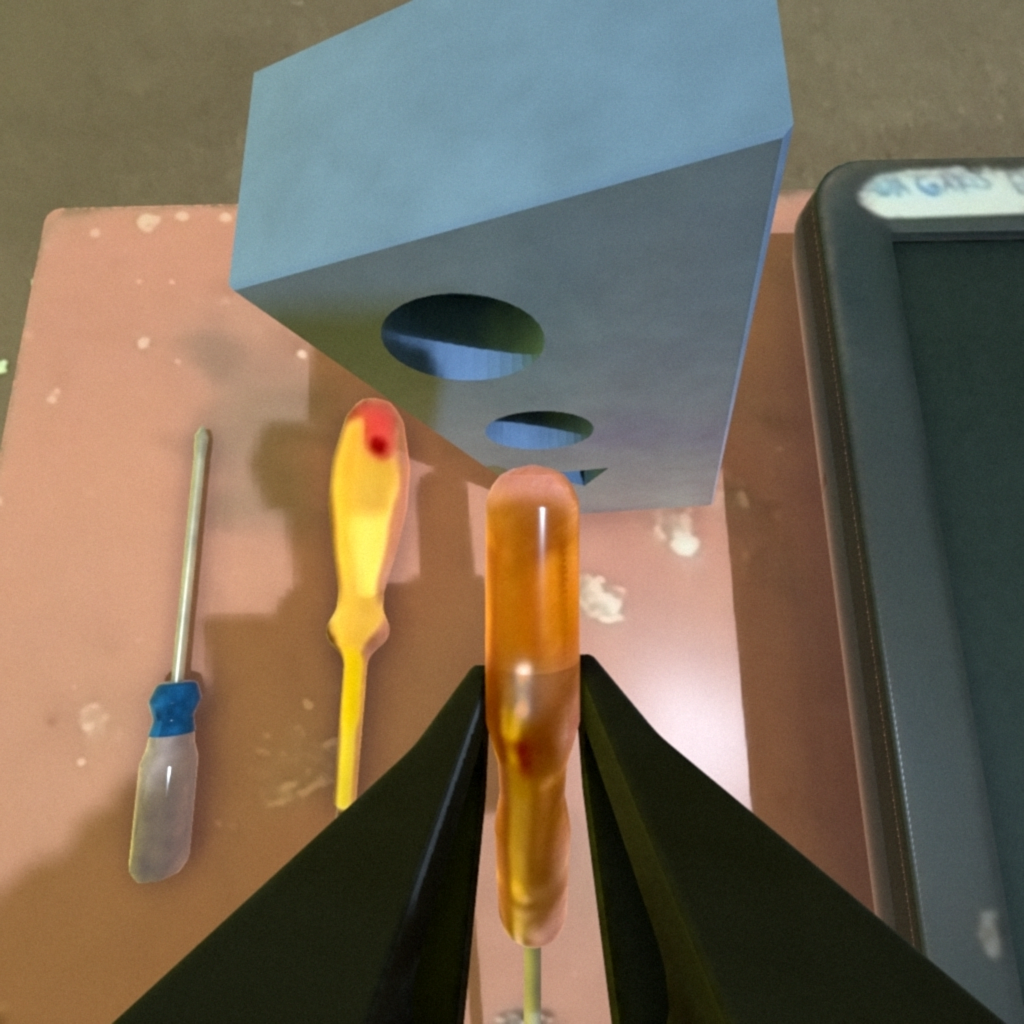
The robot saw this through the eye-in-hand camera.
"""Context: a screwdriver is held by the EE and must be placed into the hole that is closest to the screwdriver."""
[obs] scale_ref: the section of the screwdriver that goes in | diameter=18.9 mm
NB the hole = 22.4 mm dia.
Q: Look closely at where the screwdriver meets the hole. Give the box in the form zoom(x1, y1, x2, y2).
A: zoom(350, 290, 920, 860)
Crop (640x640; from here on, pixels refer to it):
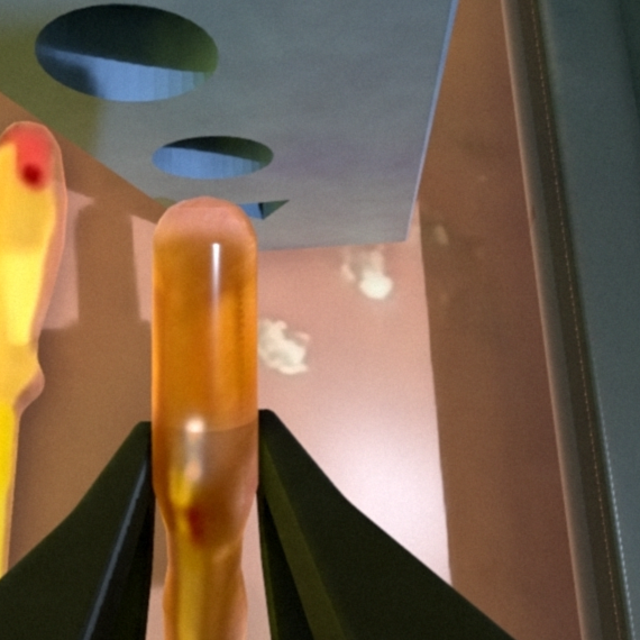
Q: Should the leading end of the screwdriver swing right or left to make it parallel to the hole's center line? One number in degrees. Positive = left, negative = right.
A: +1
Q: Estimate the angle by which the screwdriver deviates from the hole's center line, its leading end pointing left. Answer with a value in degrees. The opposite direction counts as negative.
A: -1
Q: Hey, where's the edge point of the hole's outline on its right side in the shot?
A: (273, 158)
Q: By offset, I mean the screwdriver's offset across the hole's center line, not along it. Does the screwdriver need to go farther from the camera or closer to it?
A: Farther from the camera, by 2 mm.
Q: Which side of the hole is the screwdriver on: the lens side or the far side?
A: the lens side
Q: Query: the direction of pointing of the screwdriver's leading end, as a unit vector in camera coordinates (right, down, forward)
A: [0.00, -1.00, -0.08]
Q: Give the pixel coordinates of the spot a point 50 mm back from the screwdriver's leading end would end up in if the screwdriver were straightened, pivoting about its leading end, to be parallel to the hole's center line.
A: (208, 495)
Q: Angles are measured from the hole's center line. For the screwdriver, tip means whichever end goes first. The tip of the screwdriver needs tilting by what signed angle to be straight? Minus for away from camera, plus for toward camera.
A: -16°
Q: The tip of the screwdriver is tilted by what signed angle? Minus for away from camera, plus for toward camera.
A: +16°
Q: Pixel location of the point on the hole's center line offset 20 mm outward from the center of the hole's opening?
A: (214, 266)
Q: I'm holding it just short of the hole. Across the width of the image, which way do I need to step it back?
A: To the right.
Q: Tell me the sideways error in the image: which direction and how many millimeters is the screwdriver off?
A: Left, 1 mm
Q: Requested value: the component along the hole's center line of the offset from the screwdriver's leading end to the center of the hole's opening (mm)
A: 8 mm
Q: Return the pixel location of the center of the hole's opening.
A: (212, 159)
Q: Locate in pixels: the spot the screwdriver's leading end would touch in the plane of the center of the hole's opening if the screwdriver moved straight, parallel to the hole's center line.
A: (204, 155)
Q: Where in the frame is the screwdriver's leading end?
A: (204, 196)
